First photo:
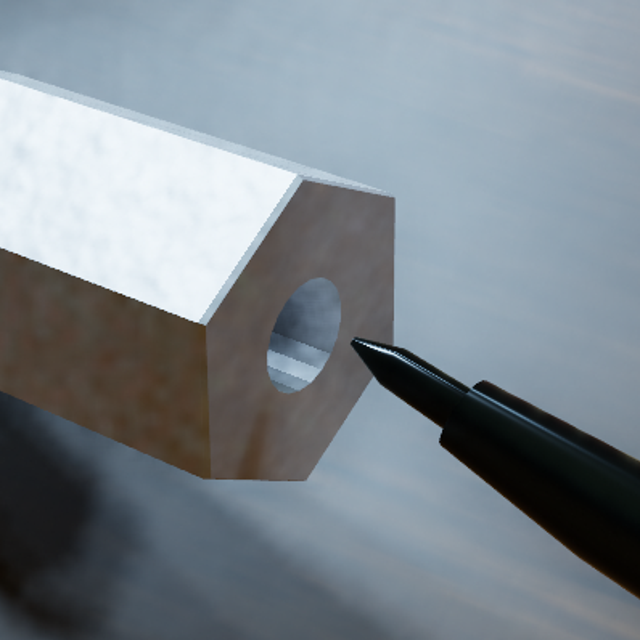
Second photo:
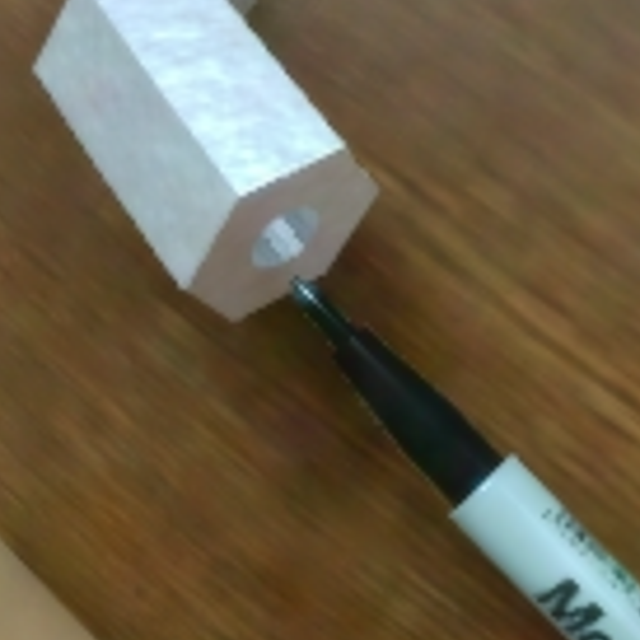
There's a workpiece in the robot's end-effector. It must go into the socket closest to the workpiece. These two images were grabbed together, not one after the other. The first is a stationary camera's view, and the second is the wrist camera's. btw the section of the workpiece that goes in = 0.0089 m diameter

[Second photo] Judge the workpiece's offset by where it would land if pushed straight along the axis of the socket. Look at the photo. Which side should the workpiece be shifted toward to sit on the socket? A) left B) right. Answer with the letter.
B
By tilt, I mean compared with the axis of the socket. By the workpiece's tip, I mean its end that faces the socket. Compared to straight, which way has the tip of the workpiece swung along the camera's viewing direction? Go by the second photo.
Toward the camera
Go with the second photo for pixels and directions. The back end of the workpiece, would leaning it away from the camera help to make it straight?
No
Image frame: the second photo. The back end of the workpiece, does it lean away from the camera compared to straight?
Yes
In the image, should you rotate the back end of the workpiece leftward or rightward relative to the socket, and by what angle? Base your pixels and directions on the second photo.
Leftward, 3°
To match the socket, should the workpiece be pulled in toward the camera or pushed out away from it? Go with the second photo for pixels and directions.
Pushed out
